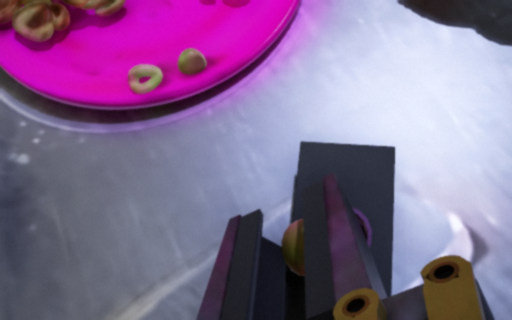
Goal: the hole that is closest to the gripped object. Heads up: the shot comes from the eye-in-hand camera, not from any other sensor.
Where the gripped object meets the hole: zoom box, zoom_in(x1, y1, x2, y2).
zoom_in(220, 120, 420, 320)
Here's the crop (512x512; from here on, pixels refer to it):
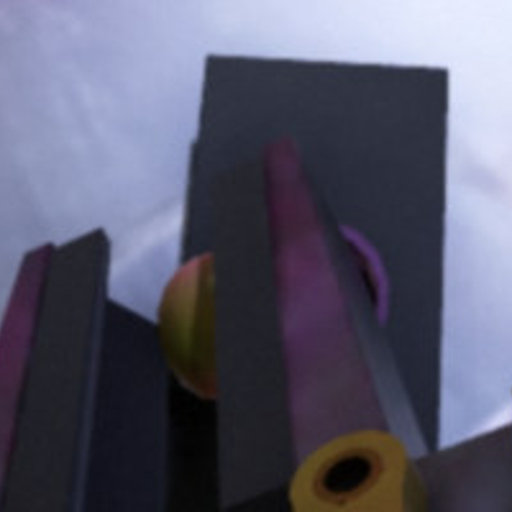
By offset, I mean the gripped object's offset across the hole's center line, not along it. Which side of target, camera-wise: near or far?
Near.
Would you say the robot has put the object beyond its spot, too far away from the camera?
No
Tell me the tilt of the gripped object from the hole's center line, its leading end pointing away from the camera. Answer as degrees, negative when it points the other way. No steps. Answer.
2.0
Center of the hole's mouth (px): [313, 305]
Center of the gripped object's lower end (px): [222, 327]
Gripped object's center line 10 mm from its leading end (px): [213, 309]
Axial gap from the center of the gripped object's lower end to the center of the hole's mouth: 3.3 mm
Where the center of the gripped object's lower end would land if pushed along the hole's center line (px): [223, 334]
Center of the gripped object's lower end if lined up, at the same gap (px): [313, 298]
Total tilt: 5.2 degrees
